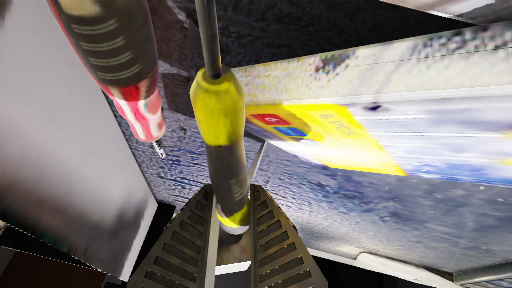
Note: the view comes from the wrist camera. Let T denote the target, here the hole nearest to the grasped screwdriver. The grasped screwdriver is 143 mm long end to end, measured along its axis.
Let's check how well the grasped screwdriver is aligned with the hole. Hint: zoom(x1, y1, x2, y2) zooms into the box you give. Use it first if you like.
zoom(160, 168, 280, 288)
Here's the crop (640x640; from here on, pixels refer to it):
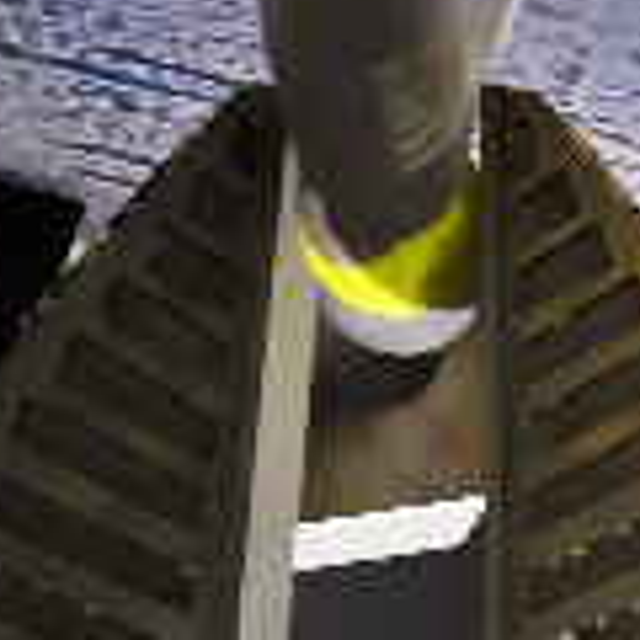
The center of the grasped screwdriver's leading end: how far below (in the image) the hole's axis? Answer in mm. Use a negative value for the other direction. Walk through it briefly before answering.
Leading end at (400, 277), hole at (355, 320)
Gap along the axis ≈ 6.2 mm
Pushed straight in, it lands at (396, 295)
Its miss has a component of 26.6 px toward the top of the picture
Scale that way ≈ 11.06 px/mm
Offset = 26.6 / 11.06 = 2.4 mm
Answer: -2.4
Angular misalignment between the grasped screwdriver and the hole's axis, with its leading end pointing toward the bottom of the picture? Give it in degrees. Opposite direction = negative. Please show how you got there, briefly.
Leading end at (400, 277)
50 mm back along its center line: (368, 33)
If it were straight, that would be at (442, 54)
The difference has a component of 18.9 px toward the top of the picture
At about 15.14 px/mm, that's 18.9 / 15.14 = 1.2 mm
Its back end leans asin(1.2 / 50) = 1° that way, so its leading end points toward the bottom of the picture
Answer: 1
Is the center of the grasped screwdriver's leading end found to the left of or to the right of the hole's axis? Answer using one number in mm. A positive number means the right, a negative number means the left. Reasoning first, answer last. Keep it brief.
Leading end at (400, 277), hole at (355, 320)
Gap along the axis ≈ 6.2 mm
Pushed straight in, it lands at (396, 295)
Its miss has a component of 40.2 px to the right
Scale that way ≈ 11.02 px/mm
Offset = 40.2 / 11.02 = 3.6 mm
Answer: 3.6
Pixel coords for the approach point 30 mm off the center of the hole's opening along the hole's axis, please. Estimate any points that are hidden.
(366, 220)
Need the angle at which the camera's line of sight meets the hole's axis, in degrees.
14
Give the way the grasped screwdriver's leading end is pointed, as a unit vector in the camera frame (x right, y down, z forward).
[-0.02, 0.52, 0.86]
